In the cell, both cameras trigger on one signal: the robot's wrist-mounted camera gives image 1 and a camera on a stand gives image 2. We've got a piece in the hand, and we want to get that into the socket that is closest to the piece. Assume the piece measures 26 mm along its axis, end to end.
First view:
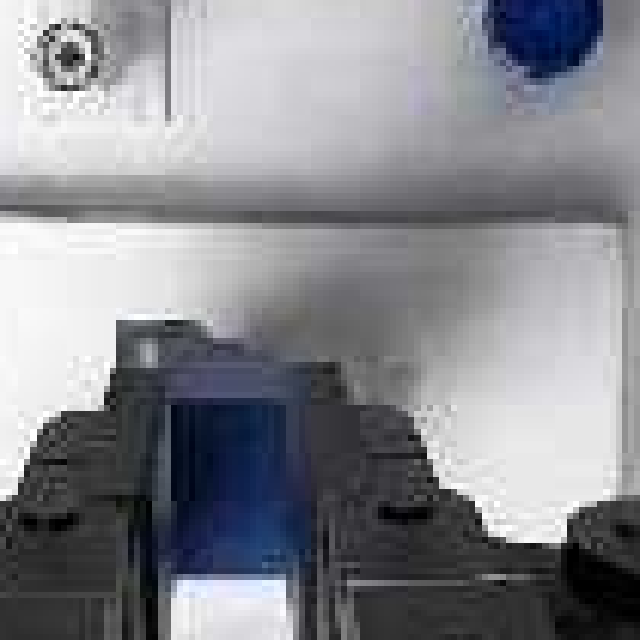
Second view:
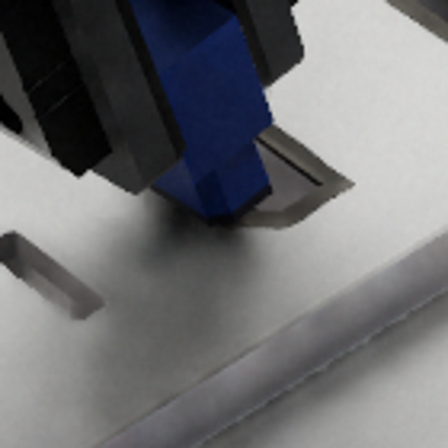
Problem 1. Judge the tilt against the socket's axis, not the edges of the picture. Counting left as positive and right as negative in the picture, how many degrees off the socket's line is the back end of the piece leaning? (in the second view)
13°

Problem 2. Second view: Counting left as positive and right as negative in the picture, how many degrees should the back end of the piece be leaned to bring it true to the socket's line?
-13°

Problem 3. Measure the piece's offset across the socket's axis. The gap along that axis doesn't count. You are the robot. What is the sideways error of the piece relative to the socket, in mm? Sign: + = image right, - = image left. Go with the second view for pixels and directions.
-4 mm

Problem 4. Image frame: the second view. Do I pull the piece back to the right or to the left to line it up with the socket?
right

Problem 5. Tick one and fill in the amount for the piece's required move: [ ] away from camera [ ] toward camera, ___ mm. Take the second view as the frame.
Away from camera, 6 mm
